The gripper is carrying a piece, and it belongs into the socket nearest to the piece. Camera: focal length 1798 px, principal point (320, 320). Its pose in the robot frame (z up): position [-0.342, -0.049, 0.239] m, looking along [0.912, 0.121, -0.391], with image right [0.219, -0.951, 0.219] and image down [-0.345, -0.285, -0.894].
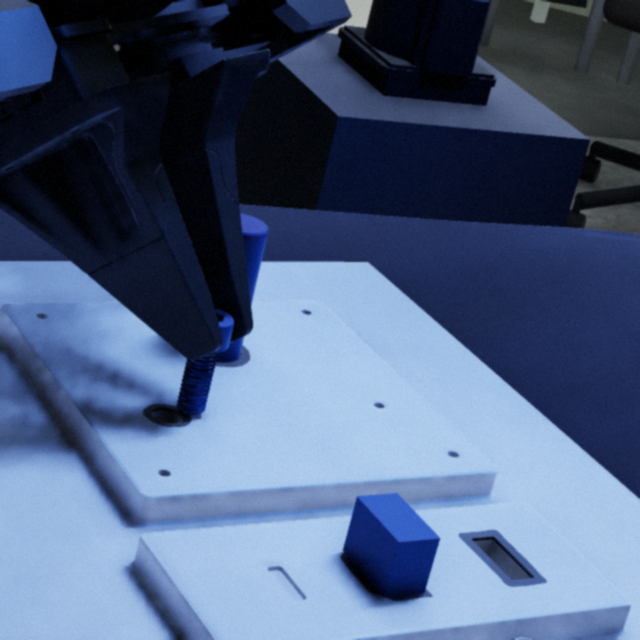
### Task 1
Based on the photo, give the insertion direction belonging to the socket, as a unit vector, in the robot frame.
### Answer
[0.00, 0.00, -1.00]
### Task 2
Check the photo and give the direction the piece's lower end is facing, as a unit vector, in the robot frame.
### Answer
[-0.01, 0.01, -1.00]
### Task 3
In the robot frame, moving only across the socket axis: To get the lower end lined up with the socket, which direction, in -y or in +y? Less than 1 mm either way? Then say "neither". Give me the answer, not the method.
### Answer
+y
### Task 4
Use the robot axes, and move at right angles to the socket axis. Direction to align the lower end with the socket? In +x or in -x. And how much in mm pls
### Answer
5.9 mm -x
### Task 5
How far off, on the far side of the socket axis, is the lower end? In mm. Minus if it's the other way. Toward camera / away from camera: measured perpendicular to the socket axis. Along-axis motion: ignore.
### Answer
+4.8
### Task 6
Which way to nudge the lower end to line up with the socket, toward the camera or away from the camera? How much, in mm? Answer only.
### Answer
4.8 mm toward
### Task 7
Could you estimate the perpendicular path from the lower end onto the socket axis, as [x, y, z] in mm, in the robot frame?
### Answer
[-5.9, 4.7, 0.0]
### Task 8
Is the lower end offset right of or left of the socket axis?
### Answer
Right
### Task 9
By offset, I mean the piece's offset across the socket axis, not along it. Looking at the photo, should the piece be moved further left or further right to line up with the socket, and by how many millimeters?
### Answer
Further left, 5.8 mm
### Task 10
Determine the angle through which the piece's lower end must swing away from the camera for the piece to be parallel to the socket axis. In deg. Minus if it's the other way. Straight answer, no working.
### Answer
0
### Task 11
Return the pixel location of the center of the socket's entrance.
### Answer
(167, 415)
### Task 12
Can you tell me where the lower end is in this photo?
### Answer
(190, 408)
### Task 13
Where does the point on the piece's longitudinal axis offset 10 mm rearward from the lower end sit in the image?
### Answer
(197, 376)
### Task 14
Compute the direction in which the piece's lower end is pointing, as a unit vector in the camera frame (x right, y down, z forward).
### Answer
[-0.23, 0.89, 0.39]
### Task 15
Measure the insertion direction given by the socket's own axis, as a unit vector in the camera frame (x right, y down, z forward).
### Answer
[-0.22, 0.89, 0.39]
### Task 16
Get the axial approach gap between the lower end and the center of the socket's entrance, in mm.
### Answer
1.1
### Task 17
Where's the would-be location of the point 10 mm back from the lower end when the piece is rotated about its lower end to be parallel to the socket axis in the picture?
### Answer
(197, 376)
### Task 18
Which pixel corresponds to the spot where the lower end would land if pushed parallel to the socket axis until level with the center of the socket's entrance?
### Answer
(189, 411)
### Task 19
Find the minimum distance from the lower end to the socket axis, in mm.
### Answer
7.5
